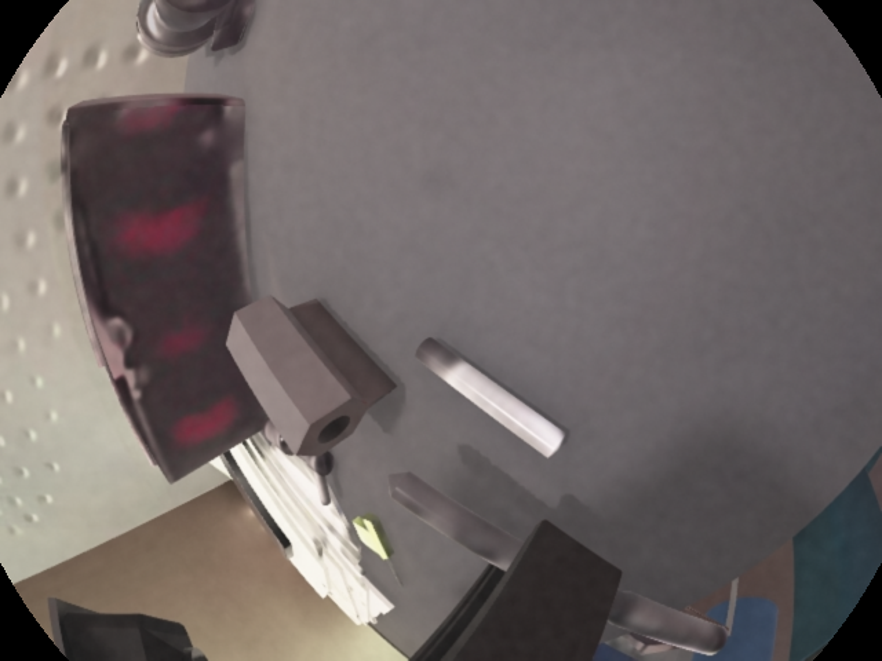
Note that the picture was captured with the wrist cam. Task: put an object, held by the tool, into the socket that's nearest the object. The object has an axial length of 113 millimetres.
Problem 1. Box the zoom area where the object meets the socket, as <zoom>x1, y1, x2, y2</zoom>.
<zoom>230, 310, 520, 600</zoom>
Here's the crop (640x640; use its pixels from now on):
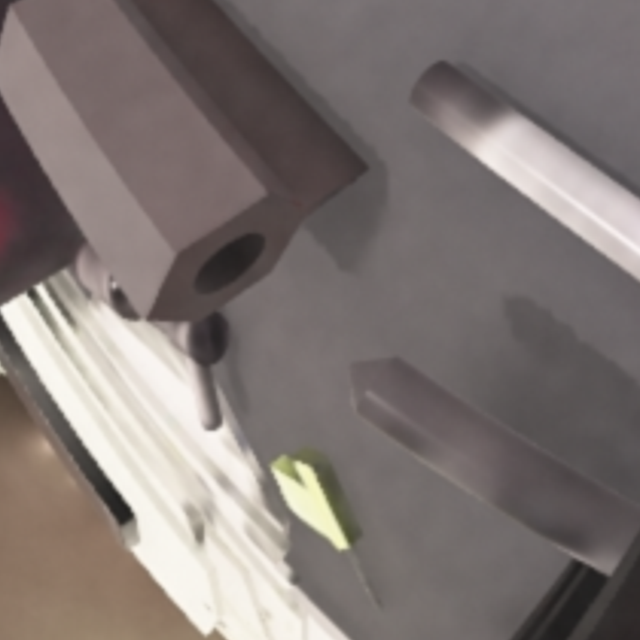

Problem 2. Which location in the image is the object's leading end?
(350, 365)

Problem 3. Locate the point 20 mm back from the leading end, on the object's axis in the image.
(510, 474)

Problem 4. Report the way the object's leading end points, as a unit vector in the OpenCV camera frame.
[-0.82, -0.51, 0.25]

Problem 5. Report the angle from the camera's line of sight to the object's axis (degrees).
82

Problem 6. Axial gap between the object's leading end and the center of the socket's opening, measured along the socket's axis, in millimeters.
21.4 mm

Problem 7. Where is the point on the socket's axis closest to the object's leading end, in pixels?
(341, 394)

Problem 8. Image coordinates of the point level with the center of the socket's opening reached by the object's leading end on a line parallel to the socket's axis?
(226, 223)

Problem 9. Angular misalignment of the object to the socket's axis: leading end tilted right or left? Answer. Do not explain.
left

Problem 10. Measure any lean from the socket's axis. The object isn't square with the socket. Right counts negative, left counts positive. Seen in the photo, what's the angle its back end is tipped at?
-11°

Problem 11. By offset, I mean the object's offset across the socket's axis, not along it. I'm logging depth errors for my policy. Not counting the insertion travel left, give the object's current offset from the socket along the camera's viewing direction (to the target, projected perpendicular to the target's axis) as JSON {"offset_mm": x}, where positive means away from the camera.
{"offset_mm": -10.3}

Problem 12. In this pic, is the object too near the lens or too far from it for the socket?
Too near
